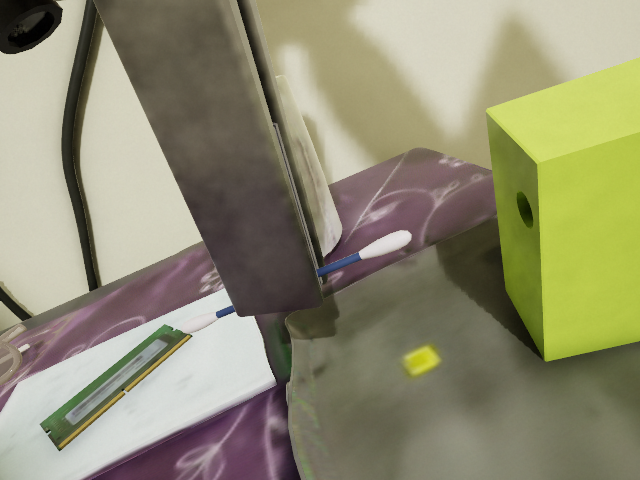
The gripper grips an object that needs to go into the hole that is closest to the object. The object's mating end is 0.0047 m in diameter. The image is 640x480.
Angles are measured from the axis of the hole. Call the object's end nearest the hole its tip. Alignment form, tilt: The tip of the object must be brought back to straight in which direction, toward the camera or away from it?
The tip must be brought back 9° away from the camera.
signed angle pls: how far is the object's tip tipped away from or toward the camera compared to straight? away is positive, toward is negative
-9°
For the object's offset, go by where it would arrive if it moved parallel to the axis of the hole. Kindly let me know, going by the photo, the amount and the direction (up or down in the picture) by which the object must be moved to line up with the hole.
Down, 1.9 mm
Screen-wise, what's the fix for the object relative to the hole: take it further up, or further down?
Take it further down on the screen.
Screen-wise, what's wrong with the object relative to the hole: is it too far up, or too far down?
It's too far up on the screen.
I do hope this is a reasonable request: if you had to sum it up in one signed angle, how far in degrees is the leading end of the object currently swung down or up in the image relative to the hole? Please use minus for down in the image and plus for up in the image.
+7°
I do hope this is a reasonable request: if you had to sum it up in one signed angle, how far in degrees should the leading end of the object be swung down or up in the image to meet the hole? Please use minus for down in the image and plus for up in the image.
-7°
